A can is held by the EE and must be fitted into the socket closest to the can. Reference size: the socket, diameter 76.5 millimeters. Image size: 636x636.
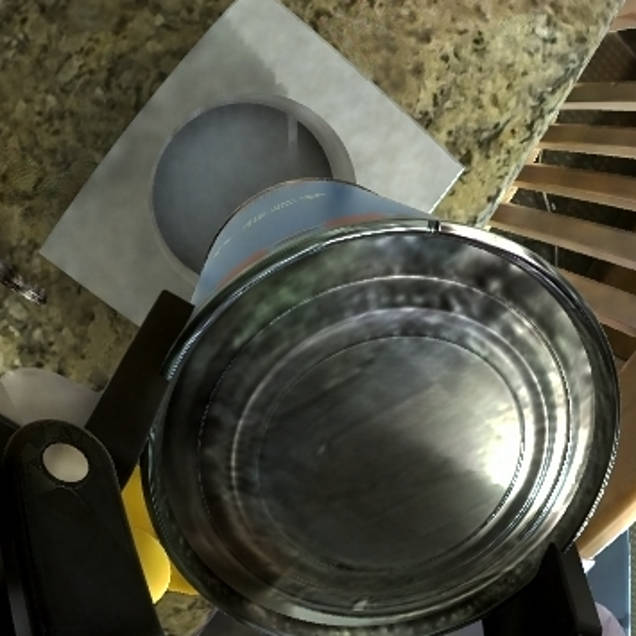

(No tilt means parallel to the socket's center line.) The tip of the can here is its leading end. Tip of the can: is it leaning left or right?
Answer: Right.
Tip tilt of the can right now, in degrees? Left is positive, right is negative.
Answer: -7°
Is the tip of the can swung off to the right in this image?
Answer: Yes.
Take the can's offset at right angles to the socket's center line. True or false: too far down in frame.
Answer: True
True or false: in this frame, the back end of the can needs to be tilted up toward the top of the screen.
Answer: True
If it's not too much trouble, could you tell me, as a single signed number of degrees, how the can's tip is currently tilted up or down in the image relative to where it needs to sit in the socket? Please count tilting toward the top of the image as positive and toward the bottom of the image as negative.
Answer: +2°
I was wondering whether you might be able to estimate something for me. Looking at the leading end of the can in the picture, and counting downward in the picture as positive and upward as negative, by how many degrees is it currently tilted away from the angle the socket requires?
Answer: -2°
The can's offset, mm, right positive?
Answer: 15.4 mm
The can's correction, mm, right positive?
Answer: -15.4 mm
